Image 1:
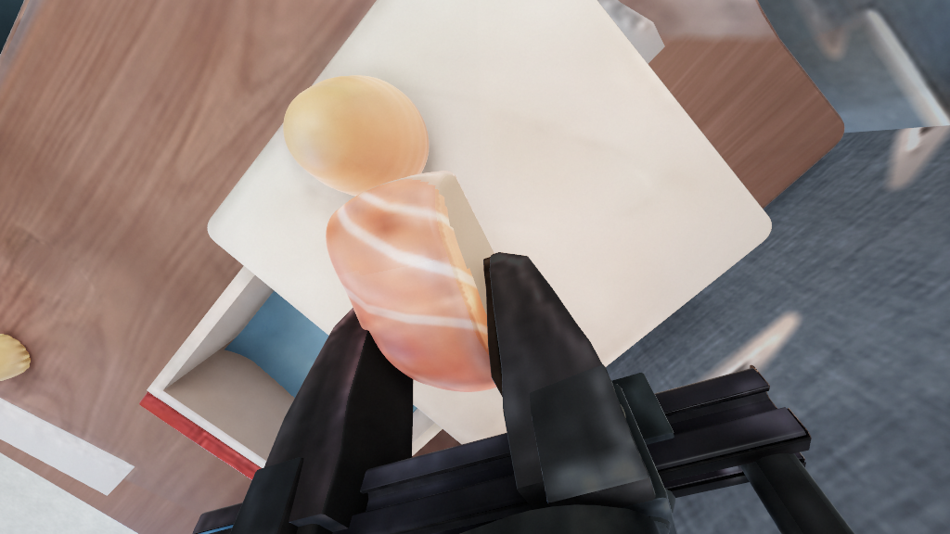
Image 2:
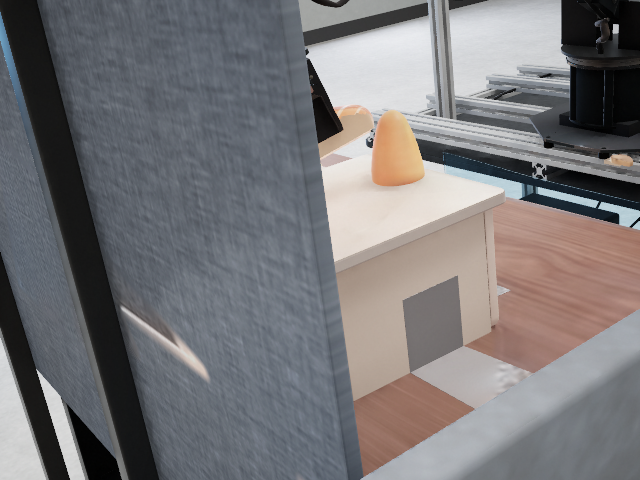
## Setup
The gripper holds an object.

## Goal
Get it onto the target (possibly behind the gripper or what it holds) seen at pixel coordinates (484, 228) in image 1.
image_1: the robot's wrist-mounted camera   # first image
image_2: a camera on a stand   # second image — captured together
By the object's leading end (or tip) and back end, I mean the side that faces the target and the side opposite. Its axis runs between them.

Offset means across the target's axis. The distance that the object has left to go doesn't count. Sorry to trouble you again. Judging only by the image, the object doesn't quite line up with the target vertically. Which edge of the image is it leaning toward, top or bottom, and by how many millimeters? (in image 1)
Bottom, 3 mm
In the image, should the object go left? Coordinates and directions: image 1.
No
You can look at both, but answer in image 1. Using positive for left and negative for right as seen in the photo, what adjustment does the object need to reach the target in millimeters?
-11 mm
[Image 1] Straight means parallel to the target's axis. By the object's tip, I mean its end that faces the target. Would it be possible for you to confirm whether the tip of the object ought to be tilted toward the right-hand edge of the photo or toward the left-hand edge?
It ought to be tilted toward the left-hand edge.
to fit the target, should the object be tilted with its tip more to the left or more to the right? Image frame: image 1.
left
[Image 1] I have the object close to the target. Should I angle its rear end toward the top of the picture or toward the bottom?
Top
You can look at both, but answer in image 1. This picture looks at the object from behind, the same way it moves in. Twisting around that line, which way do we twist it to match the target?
Counterclockwise.
